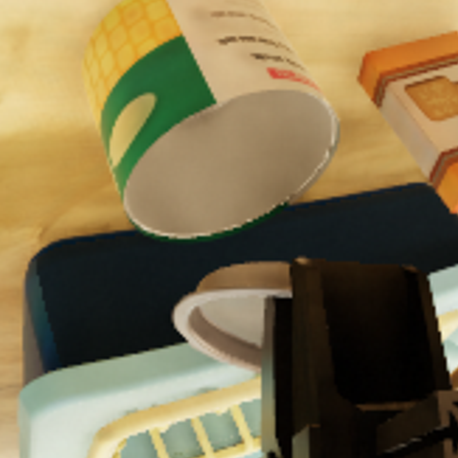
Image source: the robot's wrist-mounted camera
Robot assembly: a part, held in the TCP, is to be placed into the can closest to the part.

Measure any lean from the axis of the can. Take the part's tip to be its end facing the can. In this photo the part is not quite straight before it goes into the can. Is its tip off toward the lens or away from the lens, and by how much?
Away from the lens, 10°
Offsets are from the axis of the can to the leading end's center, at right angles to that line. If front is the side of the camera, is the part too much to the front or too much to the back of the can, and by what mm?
Too much to the back, 5.5 mm.
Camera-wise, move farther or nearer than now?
Nearer
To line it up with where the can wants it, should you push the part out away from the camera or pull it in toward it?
Pull in
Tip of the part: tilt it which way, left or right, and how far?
33° to the left
